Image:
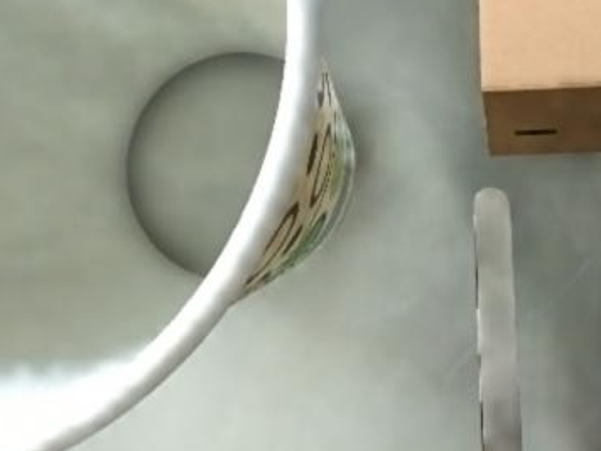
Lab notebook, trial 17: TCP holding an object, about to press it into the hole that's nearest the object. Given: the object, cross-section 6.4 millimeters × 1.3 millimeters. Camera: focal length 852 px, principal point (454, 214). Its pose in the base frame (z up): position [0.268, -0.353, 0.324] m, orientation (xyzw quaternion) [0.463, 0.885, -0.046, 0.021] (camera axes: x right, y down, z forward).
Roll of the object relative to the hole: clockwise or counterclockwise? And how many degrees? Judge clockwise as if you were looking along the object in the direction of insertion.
17° clockwise

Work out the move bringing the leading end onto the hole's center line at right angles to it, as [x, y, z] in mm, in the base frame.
[-4.9, 6.5, 0.1]

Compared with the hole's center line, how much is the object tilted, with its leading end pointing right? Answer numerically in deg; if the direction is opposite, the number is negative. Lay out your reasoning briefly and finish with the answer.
Leading end at (490, 188)
30 mm back along its center line: (498, 362)
If it were straight, that would be at (495, 362)
The difference has a component of 2.7 px right
At about 6.12 px/mm, that's 2.7 / 6.12 = 0.4 mm
Its tail end leans asin(0.4 / 30) = 1° that way, so its leading end points left
=> -1

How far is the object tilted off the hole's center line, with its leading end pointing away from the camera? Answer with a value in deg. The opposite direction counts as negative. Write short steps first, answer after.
If it were straight, the object would be seen about 72° from end-on
It's seen about 71° from end-on
Its tail end leans 72 - 71 = 1° towards the camera, so its leading end points away from the camera
=> 1

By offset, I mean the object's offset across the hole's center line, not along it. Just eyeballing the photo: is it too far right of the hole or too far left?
It's too far left.

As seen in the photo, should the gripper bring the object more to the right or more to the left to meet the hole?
It should bring it more to the right.

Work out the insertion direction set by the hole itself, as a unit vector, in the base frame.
[-0.78, -0.58, -0.22]

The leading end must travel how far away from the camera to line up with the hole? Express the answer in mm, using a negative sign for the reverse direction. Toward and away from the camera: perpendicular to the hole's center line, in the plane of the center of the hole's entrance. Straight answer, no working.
-0.1

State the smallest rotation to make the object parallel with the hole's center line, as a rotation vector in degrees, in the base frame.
[0, 1, -1]

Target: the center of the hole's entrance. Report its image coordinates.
(535, 132)

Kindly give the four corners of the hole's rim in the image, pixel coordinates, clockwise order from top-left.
(514, 130), (557, 129), (556, 134), (514, 135)

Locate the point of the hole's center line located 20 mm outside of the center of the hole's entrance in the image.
(540, 242)

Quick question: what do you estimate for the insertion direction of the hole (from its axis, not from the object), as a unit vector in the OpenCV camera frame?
[-0.01, -0.96, 0.28]

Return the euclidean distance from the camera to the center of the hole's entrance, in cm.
15.2 cm

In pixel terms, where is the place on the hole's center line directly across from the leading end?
(538, 186)

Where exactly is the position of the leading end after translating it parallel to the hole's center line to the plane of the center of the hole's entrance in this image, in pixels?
(489, 134)
